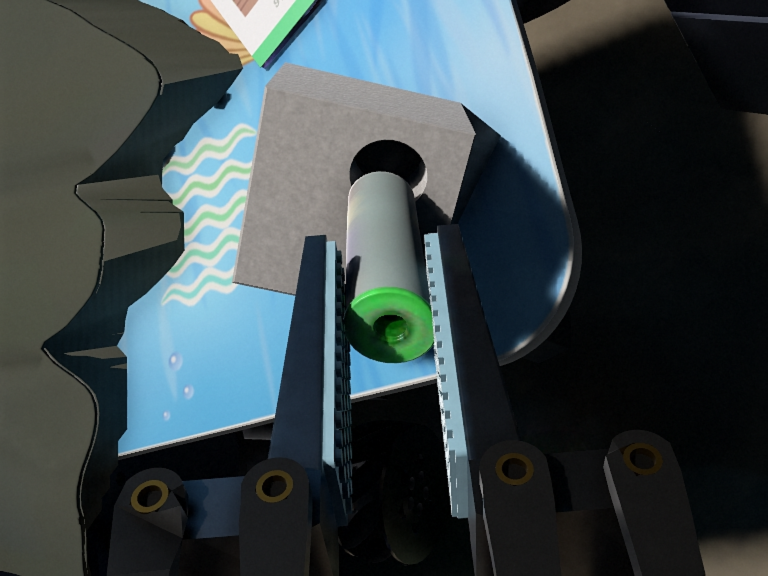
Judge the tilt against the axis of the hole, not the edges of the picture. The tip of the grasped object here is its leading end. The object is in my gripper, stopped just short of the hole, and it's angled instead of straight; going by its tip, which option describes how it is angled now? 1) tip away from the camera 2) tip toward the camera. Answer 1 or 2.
2
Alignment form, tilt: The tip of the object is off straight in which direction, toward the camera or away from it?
The tip is off straight by 8° toward the camera.
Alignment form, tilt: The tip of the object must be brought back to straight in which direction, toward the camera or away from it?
The tip must be brought back 8° away from the camera.
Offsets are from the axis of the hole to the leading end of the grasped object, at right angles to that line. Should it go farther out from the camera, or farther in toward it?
Farther in toward the camera, 5.5 mm.
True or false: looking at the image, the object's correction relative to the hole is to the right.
True
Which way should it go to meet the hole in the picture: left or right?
Right
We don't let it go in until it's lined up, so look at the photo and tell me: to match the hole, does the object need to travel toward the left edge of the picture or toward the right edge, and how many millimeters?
Toward the right edge, 2.1 mm
